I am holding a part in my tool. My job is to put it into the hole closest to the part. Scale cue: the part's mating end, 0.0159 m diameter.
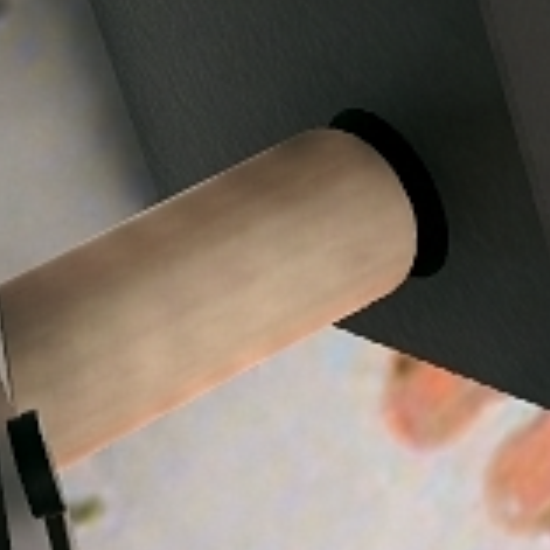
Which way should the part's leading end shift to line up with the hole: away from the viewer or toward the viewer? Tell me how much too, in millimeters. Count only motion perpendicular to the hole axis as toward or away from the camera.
3.2 mm away
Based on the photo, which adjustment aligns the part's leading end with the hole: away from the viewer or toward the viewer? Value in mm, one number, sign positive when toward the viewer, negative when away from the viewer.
-3.2
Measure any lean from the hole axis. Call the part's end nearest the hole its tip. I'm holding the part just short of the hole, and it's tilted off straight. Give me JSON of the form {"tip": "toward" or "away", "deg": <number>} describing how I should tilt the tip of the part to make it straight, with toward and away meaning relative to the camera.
{"tip": "toward", "deg": 3}
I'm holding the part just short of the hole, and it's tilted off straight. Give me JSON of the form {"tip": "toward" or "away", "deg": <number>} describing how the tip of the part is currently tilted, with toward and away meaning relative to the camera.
{"tip": "away", "deg": 3}
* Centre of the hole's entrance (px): x=383, y=193
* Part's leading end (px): x=379, y=194
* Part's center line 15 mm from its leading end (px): x=245, y=263
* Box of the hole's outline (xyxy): [325, 107, 448, 278]
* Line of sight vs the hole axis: 60°
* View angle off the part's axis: 58°
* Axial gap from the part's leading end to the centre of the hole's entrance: 2.3 mm
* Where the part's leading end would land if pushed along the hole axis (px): x=398, y=184
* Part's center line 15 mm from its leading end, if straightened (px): x=242, y=265
